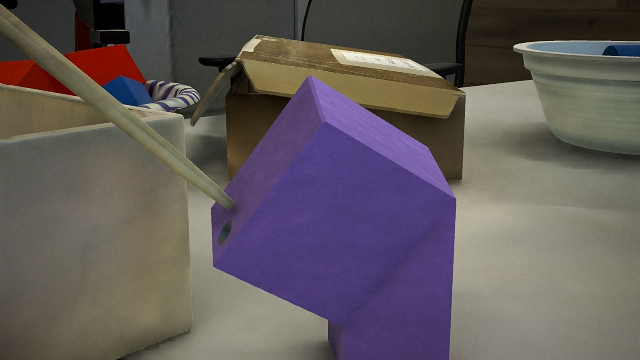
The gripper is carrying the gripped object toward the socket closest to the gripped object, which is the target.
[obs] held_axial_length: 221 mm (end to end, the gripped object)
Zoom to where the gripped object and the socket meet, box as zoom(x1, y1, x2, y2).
zoom(130, 120, 300, 290)
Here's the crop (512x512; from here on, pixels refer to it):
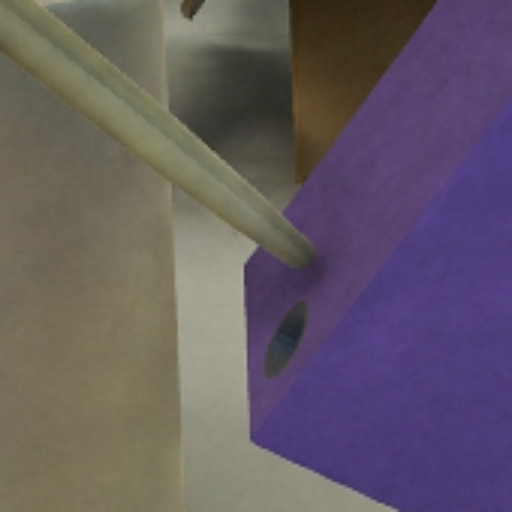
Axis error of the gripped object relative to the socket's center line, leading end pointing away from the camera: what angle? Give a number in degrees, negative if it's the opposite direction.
1
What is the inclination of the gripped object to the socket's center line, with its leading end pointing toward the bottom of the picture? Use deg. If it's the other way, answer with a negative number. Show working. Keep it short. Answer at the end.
Leading end at (308, 261)
20 mm back along its center line: (111, 101)
If it were straight, that would be at (80, 145)
The difference has a component of 53.2 px toward the top of the picture
At about 13.47 px/mm, that's 53.2 / 13.47 = 3.9 mm
Its rear end leans asin(3.9 / 20) = 11° that way, so its leading end points toward the bottom of the picture
Answer: 11
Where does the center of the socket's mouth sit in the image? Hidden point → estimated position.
(286, 340)
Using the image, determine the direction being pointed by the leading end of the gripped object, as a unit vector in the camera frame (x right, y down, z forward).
[0.69, 0.61, 0.39]
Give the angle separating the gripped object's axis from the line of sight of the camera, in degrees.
71°
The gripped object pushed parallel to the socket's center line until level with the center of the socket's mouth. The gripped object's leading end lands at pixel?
(321, 267)
